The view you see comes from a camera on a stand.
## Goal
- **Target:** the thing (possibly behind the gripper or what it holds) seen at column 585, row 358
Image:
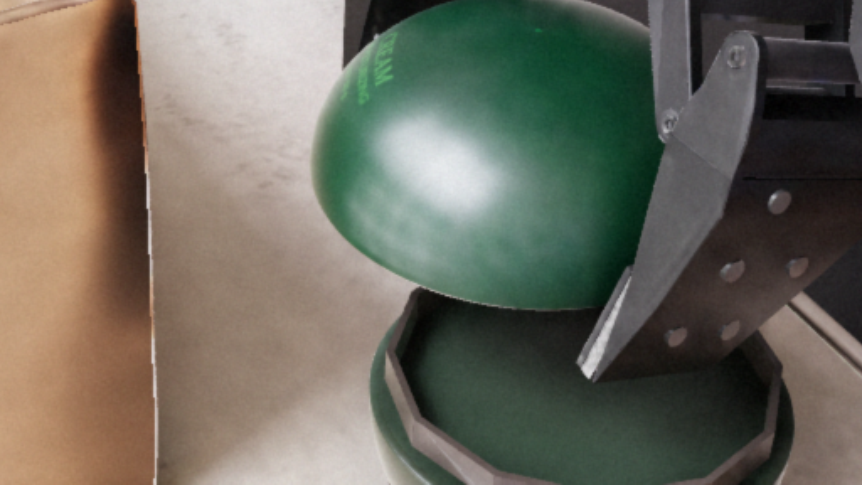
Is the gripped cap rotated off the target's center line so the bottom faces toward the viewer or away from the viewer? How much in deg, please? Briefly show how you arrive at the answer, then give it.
Bottom at x=523, y=171
20 mm back along its center line: x=533, y=77
If it were straight, that would be at x=534, y=73
The difference has a component of 3.5 px toward the viewer
At about 2.95 px/mm, that's 3.5 / 2.95 = 1.2 mm
Its upper end leans asin(1.2 / 20) = 3° that way, so its bottom points away from the viewer
Final answer: Away, 3°

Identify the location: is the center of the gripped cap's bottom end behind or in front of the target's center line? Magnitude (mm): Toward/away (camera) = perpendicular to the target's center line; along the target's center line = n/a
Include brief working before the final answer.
Bottom at x=523, y=171, target at x=585, y=358
Gap along the axis ≈ 26.4 mm
Pushed straight on, it lands at x=511, y=290
Its miss has a component of 57.8 px away from the viewer
Scale that way ≈ 3.42 px/mm
Offset = 57.8 / 3.42 = 16.9 mm
Final answer: Behind, 16.9 mm
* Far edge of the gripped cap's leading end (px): x=541, y=56
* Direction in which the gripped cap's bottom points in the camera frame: [-0.04, 0.80, 0.61]
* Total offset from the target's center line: 22.4 mm
